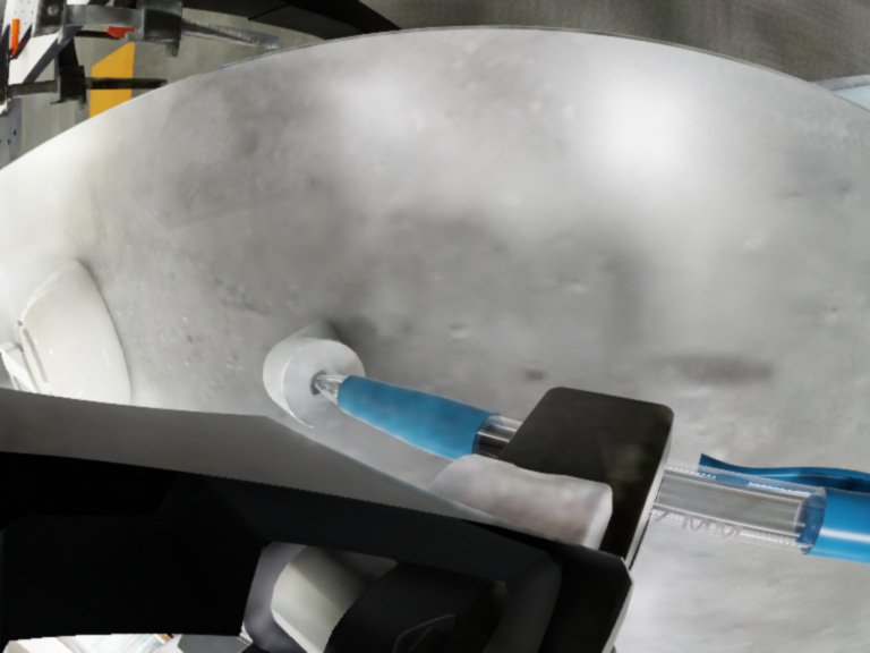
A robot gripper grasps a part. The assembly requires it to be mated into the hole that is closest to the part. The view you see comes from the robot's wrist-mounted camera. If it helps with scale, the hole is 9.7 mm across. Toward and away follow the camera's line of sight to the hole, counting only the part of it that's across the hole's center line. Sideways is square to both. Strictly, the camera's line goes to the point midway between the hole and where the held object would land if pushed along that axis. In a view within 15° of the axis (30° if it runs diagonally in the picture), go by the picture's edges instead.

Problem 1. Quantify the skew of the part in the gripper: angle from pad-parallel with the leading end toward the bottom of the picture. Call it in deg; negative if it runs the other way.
0
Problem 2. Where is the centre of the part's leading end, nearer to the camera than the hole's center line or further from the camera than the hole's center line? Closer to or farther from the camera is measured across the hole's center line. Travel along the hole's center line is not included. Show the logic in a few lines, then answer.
Leading end at (319, 381), hole at (325, 384)
Gap along the axis ≈ 2.0 mm
Pushed straight in, it lands at (317, 380)
Its miss has a component of 9.2 px nearer to the camera
Scale that way ≈ 3.36 px/mm
Offset = 9.2 / 3.36 = 2.7 mm
Answer: nearer
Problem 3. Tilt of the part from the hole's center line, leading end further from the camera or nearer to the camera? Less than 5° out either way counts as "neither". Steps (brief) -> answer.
If it were straight, the part would be seen about 20° from end-on
It's seen about 37° from end-on
Its back end leans 37 - 20 = 17° further from the camera, so its leading end points nearer to the camera
Answer: nearer
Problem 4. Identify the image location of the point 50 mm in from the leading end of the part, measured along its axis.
(470, 435)
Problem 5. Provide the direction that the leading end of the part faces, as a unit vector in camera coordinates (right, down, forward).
[-0.76, -0.12, 0.64]
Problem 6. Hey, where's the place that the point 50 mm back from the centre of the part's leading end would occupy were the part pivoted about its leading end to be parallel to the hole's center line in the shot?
(415, 417)
